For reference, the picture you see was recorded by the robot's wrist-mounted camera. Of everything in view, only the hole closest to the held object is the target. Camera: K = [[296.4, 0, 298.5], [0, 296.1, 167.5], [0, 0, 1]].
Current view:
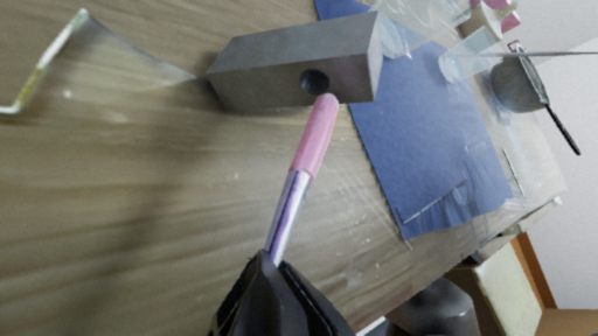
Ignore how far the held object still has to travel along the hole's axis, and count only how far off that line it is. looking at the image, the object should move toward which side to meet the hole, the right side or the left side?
the left side
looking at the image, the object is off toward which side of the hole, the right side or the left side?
the right side
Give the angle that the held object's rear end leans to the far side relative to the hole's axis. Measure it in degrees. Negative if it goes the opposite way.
1.4
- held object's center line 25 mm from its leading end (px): (314, 139)
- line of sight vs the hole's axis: 38.9°
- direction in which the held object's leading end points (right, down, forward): [0.29, -0.78, 0.55]
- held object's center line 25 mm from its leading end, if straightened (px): (315, 138)
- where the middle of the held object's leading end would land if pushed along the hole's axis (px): (331, 90)
